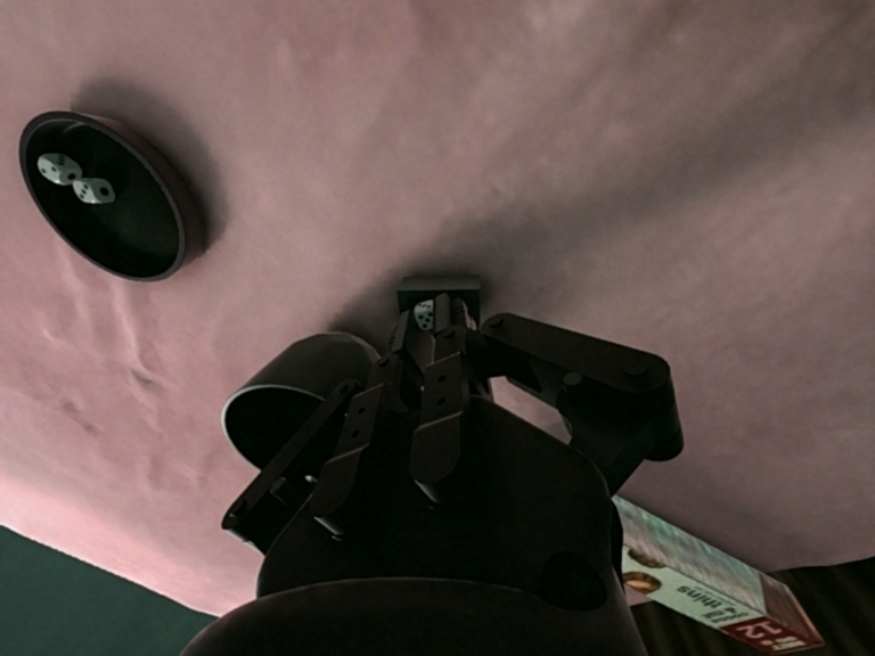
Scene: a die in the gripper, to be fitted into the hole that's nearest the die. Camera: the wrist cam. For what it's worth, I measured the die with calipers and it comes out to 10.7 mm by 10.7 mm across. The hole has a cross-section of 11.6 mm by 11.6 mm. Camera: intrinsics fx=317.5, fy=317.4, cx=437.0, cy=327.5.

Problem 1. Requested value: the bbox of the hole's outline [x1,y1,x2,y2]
[409, 298, 433, 318]
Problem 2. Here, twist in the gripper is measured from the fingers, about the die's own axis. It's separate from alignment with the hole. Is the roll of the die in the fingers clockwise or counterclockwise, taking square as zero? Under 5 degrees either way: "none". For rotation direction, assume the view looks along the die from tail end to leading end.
Clockwise
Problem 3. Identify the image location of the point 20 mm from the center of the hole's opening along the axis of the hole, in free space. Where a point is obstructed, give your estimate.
x=414, y=327
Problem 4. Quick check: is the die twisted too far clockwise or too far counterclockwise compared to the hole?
counterclockwise
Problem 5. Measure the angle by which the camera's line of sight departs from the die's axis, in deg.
28 degrees
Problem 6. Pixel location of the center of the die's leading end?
x=428, y=309
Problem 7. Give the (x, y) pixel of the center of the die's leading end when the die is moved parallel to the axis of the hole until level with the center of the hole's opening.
x=429, y=306
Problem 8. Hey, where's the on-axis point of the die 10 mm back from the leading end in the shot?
x=427, y=319
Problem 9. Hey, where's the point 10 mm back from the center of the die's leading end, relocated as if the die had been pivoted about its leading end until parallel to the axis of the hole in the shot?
x=425, y=319
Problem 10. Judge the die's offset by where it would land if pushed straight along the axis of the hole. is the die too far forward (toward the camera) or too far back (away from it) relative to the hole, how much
too far forward, 2.8 mm
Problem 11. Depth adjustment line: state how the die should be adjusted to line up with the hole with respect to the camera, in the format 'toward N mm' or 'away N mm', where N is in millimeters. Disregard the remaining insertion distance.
away 2.8 mm
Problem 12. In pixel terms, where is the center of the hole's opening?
x=421, y=308
